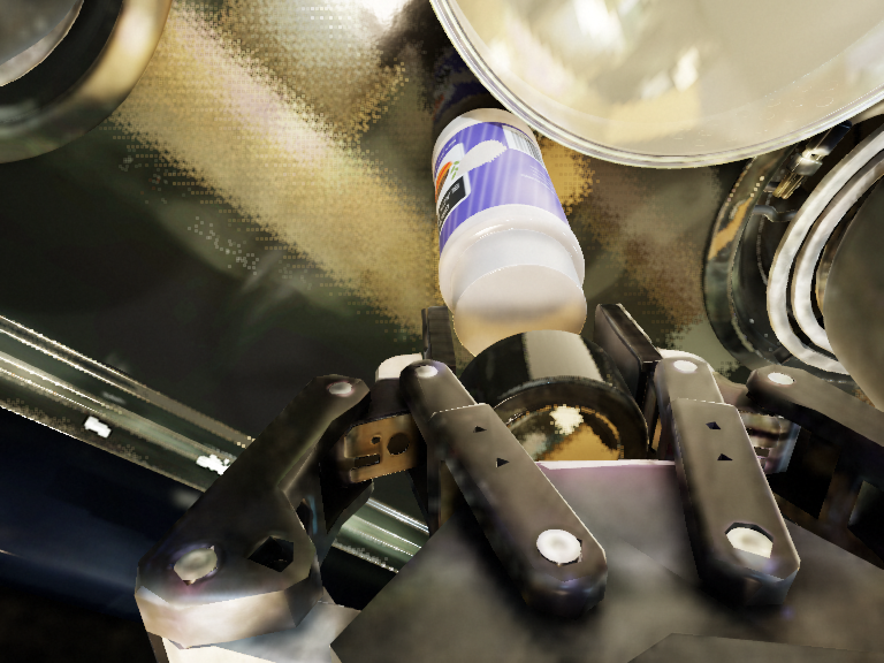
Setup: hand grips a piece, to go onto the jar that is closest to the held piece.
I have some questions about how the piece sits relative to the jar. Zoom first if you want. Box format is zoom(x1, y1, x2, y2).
zoom(340, 250, 700, 610)
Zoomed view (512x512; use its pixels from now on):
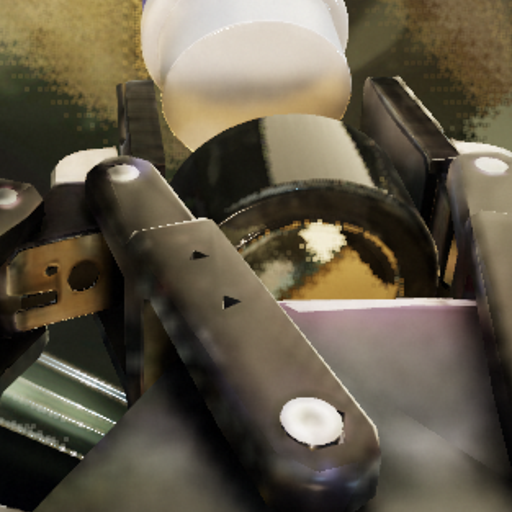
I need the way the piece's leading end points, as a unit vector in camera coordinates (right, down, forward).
[-0.04, -0.50, 0.86]
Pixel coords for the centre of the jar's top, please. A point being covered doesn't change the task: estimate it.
(256, 99)
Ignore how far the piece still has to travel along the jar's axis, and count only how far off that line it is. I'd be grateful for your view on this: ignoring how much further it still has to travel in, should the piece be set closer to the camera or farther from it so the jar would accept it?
closer
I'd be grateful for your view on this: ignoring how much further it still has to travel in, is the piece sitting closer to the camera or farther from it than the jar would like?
farther
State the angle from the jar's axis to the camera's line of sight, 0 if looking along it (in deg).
42
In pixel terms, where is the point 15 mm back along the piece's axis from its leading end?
(297, 272)
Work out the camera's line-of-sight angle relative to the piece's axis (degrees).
39
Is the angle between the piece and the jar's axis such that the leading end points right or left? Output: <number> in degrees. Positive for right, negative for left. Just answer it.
-3
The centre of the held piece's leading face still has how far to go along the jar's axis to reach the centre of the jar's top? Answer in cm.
2.56 cm
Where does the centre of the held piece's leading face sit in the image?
(280, 217)
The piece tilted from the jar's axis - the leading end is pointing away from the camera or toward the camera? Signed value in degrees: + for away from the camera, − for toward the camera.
11
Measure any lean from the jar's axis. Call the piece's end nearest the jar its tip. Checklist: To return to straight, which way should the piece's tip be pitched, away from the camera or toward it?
The tip should be pitched 11° toward the camera.
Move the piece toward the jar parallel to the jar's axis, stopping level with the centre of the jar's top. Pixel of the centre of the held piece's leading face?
(261, 122)
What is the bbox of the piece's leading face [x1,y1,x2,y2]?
[161, 113, 402, 307]
